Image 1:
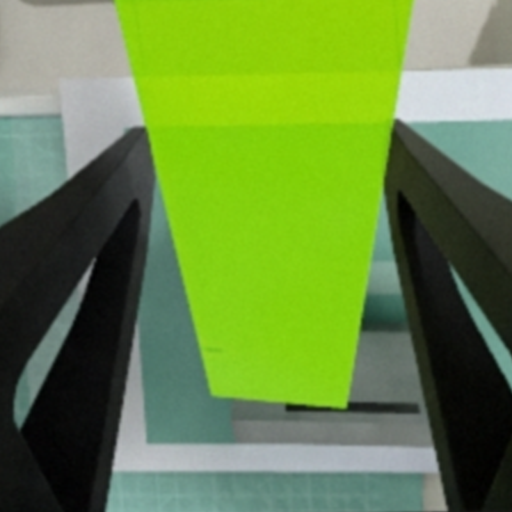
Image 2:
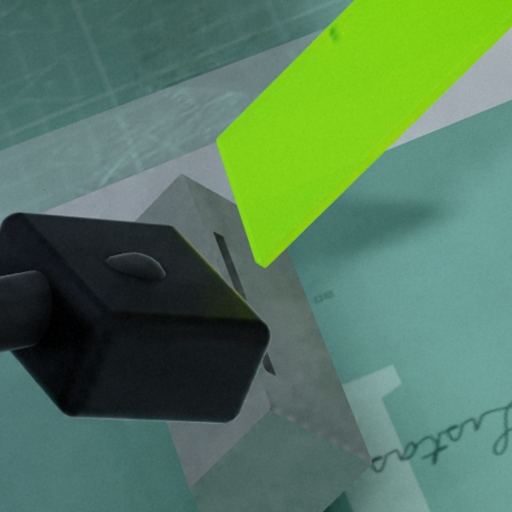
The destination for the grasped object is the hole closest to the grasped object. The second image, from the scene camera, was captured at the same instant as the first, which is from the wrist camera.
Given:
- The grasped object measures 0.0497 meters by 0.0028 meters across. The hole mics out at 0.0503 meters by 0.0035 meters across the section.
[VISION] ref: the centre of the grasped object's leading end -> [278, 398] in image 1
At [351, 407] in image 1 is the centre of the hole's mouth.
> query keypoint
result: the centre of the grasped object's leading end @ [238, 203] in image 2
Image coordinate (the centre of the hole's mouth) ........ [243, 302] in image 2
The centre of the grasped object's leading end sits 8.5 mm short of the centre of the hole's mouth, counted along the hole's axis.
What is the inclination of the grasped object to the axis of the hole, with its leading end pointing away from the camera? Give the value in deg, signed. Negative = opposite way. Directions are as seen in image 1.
-1
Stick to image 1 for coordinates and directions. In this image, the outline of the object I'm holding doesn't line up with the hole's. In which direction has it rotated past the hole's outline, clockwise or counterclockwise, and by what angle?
Clockwise, 4°.
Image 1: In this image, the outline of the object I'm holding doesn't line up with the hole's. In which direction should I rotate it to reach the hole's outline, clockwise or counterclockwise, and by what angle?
Counterclockwise, 4°.
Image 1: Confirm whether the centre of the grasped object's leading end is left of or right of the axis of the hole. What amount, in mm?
27.3 mm left
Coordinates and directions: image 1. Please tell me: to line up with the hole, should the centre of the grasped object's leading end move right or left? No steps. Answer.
right
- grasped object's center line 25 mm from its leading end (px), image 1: [277, 370]
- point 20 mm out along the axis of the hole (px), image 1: [355, 387]
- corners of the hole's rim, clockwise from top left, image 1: [284, 400], [418, 403], [420, 413], [284, 411]
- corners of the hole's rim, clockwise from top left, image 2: [212, 230], [223, 236], [276, 376], [265, 370]
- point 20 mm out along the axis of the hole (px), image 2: [301, 244]
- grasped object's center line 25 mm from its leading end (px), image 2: [310, 132]
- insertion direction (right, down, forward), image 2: [-0.67, 0.67, 0.33]
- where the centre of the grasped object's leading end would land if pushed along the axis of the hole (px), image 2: [215, 227]
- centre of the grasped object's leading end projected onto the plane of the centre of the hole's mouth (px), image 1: [278, 406]
